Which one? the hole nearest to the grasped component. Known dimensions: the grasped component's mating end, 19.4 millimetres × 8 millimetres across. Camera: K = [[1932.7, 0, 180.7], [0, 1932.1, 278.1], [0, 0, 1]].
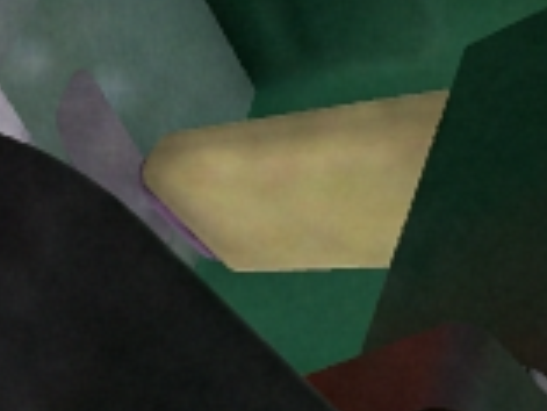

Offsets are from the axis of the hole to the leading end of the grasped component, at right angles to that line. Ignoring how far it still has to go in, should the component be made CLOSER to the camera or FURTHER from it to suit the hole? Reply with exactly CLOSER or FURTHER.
CLOSER
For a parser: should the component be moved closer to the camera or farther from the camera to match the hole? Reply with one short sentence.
It should be moved closer to the camera.
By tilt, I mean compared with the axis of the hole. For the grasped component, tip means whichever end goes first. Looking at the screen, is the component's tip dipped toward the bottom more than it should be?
No
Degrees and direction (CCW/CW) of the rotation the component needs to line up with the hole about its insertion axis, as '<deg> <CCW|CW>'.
5 CW
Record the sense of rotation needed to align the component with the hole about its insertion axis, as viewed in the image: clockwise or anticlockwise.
clockwise
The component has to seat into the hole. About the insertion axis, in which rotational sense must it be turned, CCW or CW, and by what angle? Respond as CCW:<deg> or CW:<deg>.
CW:5
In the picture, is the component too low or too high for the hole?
It's too low in the picture.
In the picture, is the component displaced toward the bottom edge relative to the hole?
Yes
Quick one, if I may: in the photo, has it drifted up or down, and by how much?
Down, 5.8 mm
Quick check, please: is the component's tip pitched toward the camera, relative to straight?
No
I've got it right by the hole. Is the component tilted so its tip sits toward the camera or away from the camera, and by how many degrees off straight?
Tip away from the camera, 30°
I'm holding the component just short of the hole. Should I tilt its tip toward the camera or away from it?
Toward the camera.
